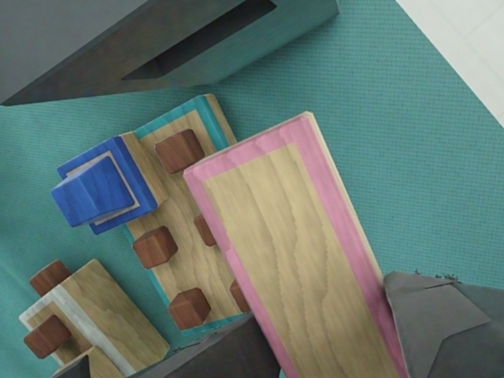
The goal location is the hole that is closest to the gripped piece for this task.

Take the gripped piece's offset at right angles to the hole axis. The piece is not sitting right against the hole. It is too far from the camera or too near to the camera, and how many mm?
Too far from the camera, by 4.0 mm.
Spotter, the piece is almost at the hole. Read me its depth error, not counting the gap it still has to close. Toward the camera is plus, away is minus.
-4.0 mm
